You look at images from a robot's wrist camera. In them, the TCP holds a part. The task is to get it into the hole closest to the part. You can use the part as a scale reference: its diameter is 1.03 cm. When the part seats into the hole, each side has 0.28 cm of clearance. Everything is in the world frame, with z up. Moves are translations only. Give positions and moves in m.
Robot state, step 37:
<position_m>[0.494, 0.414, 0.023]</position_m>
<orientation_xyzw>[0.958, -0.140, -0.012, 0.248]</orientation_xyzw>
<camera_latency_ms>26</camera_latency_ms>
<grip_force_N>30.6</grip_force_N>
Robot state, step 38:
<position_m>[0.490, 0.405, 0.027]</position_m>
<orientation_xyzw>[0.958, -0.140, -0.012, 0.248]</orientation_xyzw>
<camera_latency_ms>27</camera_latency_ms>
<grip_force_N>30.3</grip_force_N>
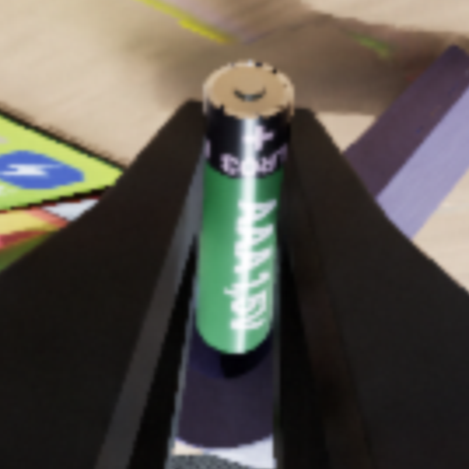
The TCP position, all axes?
[0.490, 0.405, 0.027]
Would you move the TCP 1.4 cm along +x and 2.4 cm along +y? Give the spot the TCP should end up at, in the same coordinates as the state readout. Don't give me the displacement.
[0.504, 0.429, 0.027]
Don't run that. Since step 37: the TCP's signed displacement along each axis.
[-0.004, -0.009, 0.004]
